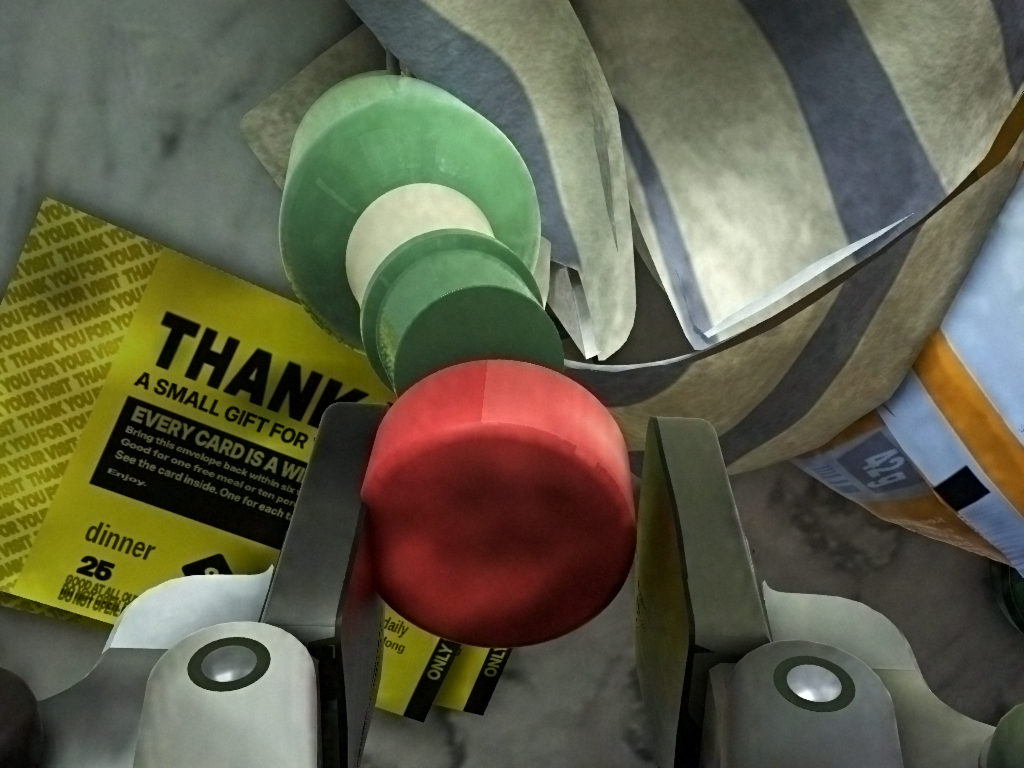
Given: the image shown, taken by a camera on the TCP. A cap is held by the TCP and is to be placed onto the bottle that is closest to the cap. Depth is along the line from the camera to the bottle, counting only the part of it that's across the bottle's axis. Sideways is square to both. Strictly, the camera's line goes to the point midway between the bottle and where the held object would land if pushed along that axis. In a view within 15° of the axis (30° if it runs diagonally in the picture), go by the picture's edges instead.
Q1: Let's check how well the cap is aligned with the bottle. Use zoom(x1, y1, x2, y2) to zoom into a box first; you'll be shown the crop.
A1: zoom(180, 170, 700, 690)
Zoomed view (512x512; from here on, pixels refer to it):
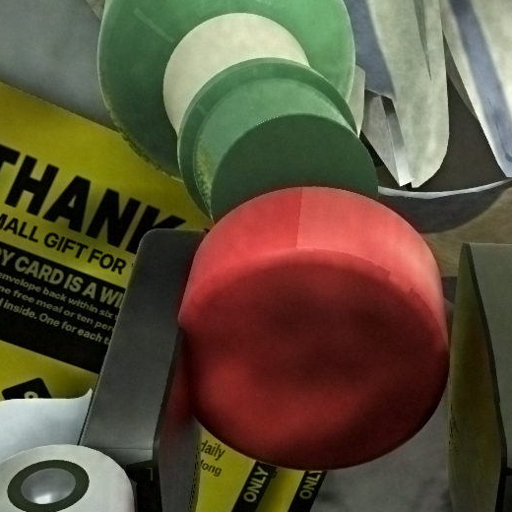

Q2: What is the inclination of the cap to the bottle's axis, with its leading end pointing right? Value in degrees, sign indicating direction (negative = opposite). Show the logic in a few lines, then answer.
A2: Leading end at (315, 297)
10 mm back along its center line: (311, 352)
If it were straight, that would be at (337, 338)
The difference has a component of 29.2 px left
At about 10.48 px/mm, that's 29.2 / 10.48 = 2.8 mm
Its rear end leans asin(2.8 / 10) = 16° that way, so its leading end points right
Final answer: 16

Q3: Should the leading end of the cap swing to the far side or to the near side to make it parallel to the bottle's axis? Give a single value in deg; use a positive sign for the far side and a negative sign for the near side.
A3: 0

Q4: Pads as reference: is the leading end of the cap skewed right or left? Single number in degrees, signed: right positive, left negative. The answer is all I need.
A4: 1

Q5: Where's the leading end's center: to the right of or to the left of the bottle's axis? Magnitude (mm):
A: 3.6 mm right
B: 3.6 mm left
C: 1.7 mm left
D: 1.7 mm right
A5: B

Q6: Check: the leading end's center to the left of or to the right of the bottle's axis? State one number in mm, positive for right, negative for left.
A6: -3.6

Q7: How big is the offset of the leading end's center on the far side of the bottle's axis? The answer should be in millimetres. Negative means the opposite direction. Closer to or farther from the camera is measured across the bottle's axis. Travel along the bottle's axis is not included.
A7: 1.0

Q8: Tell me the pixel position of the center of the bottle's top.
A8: (295, 197)

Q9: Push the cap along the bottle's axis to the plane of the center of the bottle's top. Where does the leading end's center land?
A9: (273, 218)
